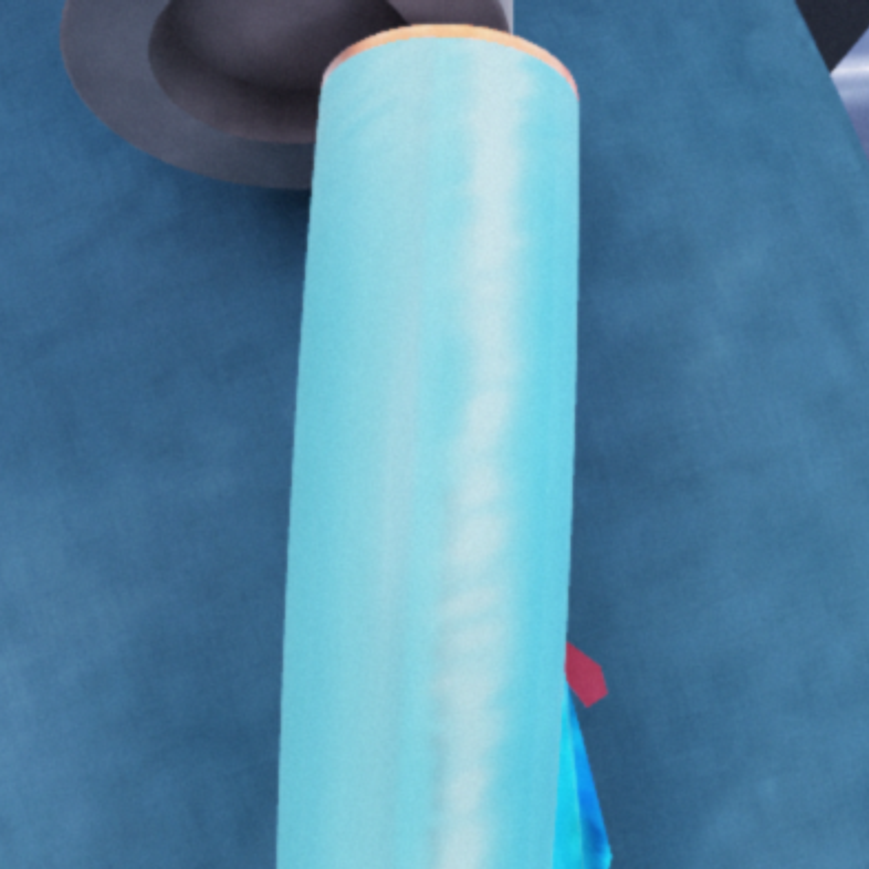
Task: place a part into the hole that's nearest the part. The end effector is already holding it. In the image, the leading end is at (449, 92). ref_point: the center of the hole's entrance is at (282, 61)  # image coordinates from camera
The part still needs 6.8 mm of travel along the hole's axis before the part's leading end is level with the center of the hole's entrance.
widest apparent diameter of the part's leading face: 255 px
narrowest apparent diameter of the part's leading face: 128 px
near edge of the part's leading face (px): (469, 23)
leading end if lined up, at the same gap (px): (277, 87)

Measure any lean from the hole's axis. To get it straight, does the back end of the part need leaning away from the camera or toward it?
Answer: Toward the camera

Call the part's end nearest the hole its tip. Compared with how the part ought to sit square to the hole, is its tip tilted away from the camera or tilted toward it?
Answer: Toward it

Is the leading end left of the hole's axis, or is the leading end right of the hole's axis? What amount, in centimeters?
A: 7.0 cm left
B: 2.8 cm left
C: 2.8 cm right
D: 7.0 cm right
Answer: C

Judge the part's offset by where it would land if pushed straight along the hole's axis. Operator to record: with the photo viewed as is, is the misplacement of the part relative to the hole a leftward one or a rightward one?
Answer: Rightward
